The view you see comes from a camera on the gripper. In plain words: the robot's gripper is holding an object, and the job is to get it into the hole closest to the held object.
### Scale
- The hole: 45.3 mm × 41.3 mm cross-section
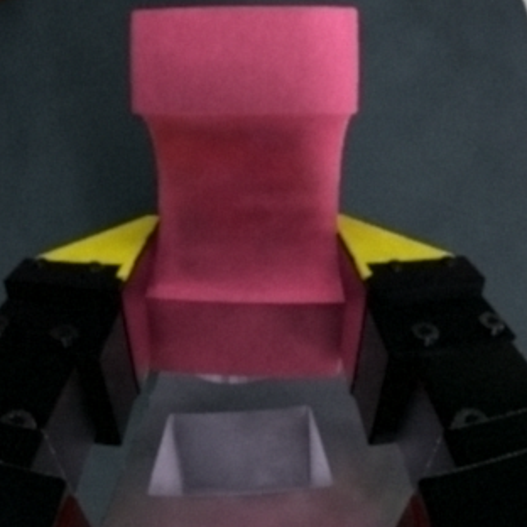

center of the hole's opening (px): (239, 448)
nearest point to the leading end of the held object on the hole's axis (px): (228, 337)
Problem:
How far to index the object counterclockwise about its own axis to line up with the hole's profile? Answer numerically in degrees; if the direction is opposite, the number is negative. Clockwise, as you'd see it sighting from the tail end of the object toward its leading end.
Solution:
+4.5
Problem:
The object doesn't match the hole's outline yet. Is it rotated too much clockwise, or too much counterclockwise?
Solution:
It's rotated too much clockwise.
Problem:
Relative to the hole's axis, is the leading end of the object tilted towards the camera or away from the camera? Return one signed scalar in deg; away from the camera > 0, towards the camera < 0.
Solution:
+10.8
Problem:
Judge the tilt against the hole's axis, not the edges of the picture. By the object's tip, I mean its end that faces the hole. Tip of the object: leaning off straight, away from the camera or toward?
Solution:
Away
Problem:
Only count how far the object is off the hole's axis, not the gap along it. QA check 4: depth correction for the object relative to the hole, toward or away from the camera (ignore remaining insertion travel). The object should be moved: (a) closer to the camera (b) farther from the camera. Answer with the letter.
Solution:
a
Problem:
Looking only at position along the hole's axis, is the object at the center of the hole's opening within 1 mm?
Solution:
no
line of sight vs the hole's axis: 53.5 degrees
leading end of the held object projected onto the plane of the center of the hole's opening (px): (256, 441)
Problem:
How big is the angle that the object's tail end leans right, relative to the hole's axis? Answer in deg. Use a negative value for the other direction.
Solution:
+3.5
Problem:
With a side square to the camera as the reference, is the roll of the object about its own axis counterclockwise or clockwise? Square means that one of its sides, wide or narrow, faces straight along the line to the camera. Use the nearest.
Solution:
clockwise
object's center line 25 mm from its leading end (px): (247, 244)
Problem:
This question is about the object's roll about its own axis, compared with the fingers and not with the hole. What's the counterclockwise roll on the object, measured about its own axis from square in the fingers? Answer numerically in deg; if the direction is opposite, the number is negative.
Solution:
-3.0
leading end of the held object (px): (247, 332)
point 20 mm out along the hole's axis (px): (233, 390)
